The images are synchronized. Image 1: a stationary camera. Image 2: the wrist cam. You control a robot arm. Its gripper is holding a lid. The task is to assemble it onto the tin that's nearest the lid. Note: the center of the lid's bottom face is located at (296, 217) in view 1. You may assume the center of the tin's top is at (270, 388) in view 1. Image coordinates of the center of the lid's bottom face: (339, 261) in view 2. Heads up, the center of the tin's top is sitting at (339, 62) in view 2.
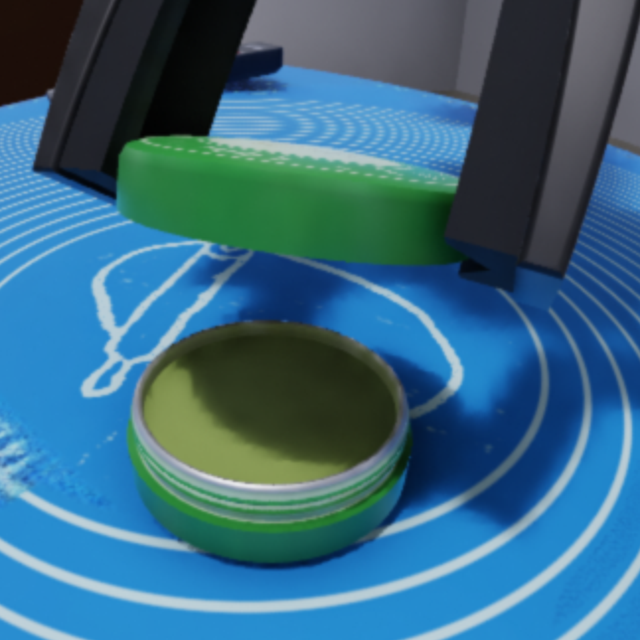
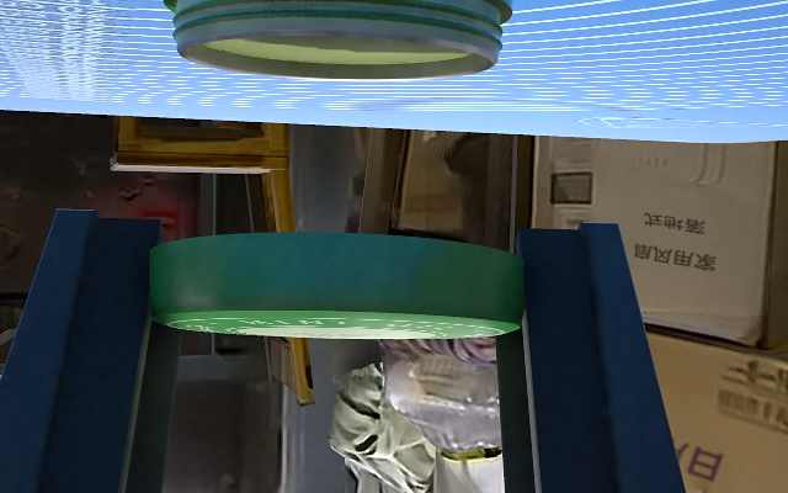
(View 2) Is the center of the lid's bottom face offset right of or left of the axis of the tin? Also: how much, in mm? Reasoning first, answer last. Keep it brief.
Leading end at (339, 261), tin at (339, 62)
Gap along the axis ≈ 25.3 mm
Pushed straight on, it lands at (343, 57)
Its miss has a component of 4.2 px right
Scale that way ≈ 7.93 px/mm
Offset = 4.2 / 7.93 = 0.5 mm
=> right, 0.5 mm
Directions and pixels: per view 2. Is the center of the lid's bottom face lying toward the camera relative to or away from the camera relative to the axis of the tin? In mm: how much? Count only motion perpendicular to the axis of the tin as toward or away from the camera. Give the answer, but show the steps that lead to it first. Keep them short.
View 2: leading end at (339, 261), tin at (339, 62)
View 1: leading end at (296, 217), tin at (270, 388)
Let g be the gap along the axis, d the offset away from view 2's camera, and s the offset to the right in view 2
s ≈ 0.5 mm
In view 2 it looks 24.4 mm out along the axis: 0.99 g + 0.14 d = 24.4
In view 1 it looks 22.5 mm out along the axis: 0.8 g - 0.54 d - 0.28 s = 22.5
Solving: g = 25.3 mm, d = -4.5 mm
=> toward, 4.5 mm
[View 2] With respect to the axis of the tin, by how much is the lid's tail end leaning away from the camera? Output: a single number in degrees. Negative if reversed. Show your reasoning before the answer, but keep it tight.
If it were straight, the lid would be seen about 95° from end-on
It's seen about 82° from end-on
Its tail end leans 95 - 82 = 13° toward the camera, so its leading end points away from the camera
=> -13
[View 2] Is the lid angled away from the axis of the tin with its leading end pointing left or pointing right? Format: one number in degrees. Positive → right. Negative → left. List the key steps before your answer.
Leading end at (339, 261)
10 mm back along its center line: (337, 341)
If it were straight, that would be at (337, 340)
The difference has a component of 0.8 px left
At about 8.02 px/mm, that's 0.8 / 8.02 = 0.1 mm
Its tail end leans asin(0.1 / 10) = 1° that way, so its leading end points right
=> 1
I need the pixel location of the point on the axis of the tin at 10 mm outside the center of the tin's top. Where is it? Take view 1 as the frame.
(272, 331)
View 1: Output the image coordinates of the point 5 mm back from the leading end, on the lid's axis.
(301, 180)
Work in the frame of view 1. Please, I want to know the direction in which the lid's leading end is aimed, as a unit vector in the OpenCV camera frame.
[-0.13, 0.87, 0.48]
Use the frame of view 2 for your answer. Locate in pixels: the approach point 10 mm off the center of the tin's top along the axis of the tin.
(337, 140)
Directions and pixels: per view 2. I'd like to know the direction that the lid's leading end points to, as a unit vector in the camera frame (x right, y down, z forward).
[0.02, -0.99, 0.15]
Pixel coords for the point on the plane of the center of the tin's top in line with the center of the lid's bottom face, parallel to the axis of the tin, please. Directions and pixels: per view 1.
(288, 373)
